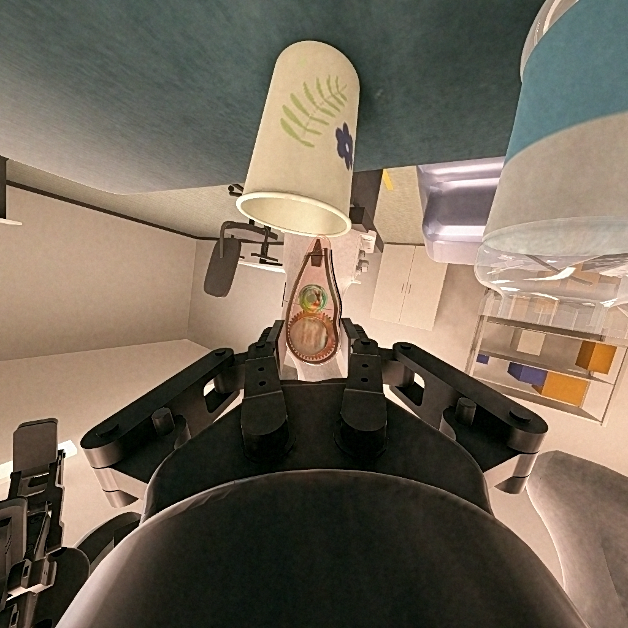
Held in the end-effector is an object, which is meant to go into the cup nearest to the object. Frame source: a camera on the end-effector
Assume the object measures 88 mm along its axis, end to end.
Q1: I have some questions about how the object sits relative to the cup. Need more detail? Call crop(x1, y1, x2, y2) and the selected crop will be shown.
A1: crop(220, 50, 540, 370)
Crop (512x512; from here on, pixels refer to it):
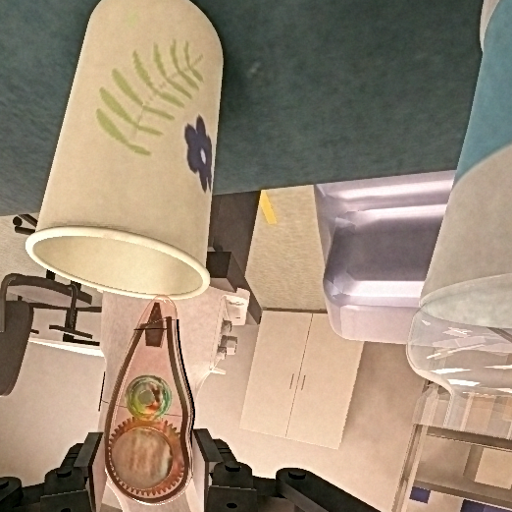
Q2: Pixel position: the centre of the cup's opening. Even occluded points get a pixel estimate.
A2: (122, 274)
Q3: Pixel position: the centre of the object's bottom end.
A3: (163, 297)
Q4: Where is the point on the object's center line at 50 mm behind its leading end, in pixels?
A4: (155, 415)
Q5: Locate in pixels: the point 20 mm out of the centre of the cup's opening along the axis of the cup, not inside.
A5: (115, 322)
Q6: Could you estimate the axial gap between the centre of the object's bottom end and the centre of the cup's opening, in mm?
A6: 6.3 mm
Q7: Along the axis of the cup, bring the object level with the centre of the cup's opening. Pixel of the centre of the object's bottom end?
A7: (166, 281)
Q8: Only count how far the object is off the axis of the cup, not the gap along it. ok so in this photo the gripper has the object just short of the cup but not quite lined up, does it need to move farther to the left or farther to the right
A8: farther to the left
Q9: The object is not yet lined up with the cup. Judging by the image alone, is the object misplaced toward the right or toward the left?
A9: Toward the right
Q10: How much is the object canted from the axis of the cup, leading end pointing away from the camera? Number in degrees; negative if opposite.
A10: 0
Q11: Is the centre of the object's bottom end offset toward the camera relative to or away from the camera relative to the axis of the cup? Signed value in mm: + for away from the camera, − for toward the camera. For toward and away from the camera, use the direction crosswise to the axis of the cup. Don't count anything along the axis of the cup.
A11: -1.4
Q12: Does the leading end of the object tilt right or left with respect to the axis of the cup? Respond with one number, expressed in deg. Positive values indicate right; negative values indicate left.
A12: -6
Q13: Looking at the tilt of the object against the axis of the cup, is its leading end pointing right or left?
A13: Left
